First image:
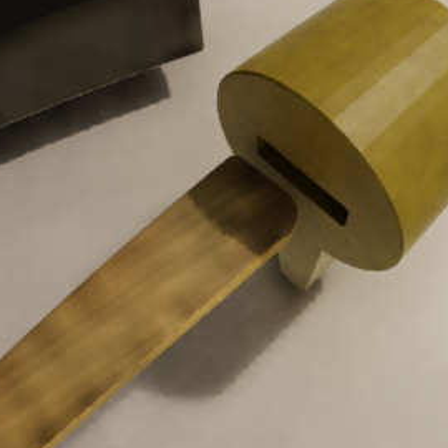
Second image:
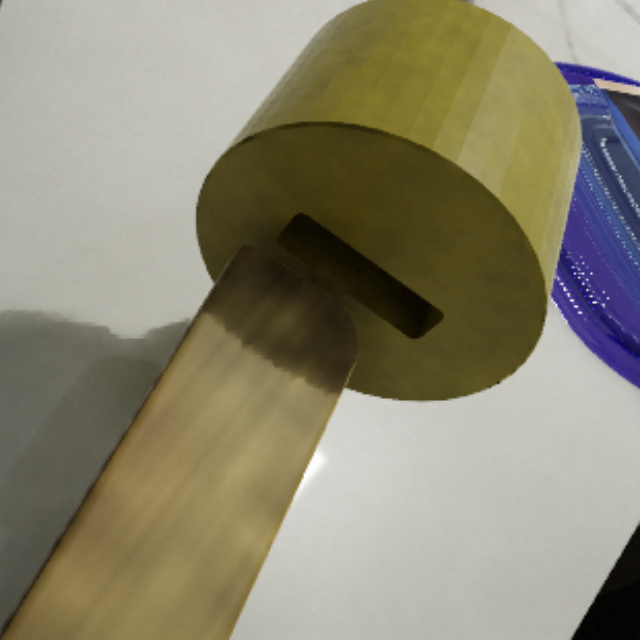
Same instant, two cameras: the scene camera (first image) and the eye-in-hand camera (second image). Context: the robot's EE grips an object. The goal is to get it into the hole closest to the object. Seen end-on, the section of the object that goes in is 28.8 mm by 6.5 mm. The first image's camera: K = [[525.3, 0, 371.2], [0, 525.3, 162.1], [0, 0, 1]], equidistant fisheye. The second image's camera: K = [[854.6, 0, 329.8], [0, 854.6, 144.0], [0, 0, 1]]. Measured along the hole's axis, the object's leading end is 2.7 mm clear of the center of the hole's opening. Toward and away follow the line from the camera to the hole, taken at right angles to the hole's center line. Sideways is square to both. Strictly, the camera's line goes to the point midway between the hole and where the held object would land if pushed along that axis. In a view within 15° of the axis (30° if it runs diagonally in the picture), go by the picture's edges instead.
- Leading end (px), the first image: (275, 185)
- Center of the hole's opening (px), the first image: (299, 180)
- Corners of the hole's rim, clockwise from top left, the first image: (256, 132), (349, 210), (344, 228), (256, 153)
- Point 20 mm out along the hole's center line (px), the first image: (245, 230)
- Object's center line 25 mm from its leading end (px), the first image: (207, 241)
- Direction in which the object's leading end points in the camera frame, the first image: [0.64, -0.56, 0.52]
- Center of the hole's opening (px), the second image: (359, 277)
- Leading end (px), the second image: (306, 287)
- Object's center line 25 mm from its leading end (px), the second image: (251, 385)
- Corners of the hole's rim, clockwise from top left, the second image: (299, 209), (447, 315), (415, 342), (273, 240)
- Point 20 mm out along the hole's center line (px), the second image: (321, 359)
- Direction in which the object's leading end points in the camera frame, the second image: [0.34, -0.51, 0.79]
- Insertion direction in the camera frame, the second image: [0.34, -0.56, 0.76]
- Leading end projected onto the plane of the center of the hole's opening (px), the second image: (311, 278)
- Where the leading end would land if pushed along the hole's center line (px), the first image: (282, 179)
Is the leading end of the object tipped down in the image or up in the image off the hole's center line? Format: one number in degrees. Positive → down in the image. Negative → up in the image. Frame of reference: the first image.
+3
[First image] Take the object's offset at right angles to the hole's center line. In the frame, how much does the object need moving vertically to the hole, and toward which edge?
3 mm, toward the bottom edge
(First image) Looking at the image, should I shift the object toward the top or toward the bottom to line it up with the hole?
Shift it toward the bottom of the image.
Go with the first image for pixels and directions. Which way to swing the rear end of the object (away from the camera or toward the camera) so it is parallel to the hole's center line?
Away
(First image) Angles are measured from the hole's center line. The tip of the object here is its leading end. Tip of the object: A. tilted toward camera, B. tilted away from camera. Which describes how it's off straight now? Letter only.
B
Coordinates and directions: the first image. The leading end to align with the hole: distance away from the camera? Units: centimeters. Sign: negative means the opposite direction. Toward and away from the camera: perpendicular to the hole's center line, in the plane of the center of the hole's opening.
-0.9
